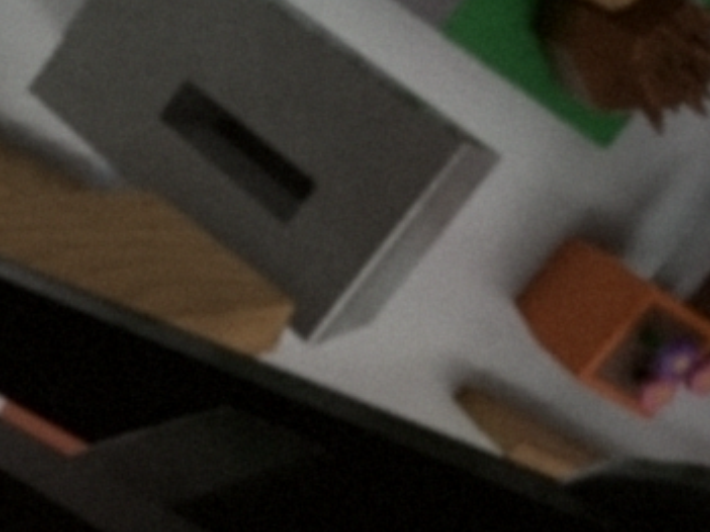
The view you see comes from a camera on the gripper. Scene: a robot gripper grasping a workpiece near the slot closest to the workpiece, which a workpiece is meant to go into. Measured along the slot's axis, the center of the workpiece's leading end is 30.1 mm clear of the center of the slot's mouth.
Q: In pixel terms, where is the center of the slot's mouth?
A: (234, 149)

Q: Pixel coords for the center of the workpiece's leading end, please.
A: (210, 268)

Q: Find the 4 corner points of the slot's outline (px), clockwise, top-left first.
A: (186, 76), (319, 183), (285, 227), (156, 117)

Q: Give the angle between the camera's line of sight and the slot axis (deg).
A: 18

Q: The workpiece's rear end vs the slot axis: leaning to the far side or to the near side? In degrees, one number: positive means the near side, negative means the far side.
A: -21

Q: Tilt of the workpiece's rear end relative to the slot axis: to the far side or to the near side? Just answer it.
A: far side

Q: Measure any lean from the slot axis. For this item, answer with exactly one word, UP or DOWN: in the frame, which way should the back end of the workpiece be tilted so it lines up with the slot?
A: UP

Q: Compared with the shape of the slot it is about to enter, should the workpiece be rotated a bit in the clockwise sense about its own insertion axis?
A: Yes

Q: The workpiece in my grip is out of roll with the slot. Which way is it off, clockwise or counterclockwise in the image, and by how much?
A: Counterclockwise, by 10°.

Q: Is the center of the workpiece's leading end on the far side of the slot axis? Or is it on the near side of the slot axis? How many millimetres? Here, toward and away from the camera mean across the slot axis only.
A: 7 mm to the near side

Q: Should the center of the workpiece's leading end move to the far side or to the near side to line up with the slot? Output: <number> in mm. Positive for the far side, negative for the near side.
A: 7

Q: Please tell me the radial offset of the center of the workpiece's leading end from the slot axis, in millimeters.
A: 17
